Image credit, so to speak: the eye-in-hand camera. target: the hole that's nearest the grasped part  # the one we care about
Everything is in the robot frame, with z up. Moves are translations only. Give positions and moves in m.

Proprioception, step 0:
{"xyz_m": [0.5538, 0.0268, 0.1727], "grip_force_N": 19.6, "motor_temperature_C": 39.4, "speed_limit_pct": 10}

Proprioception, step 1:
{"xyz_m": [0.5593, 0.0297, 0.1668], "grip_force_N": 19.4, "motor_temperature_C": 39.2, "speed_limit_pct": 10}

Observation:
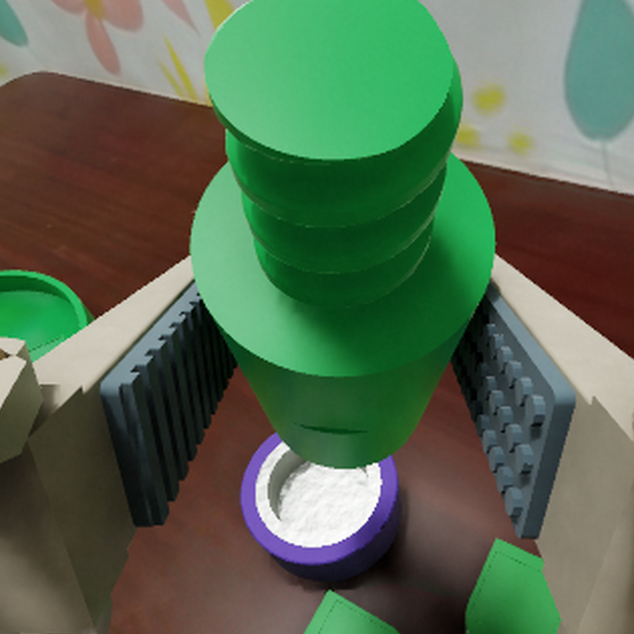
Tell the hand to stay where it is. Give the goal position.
[0.5593, 0.0297, 0.1668]
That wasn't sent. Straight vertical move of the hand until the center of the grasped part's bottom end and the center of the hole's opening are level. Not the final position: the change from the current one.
[0.0000, 0.0000, -0.0856]
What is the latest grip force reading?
19.4 N
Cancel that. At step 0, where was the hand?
[0.5538, 0.0268, 0.1727]
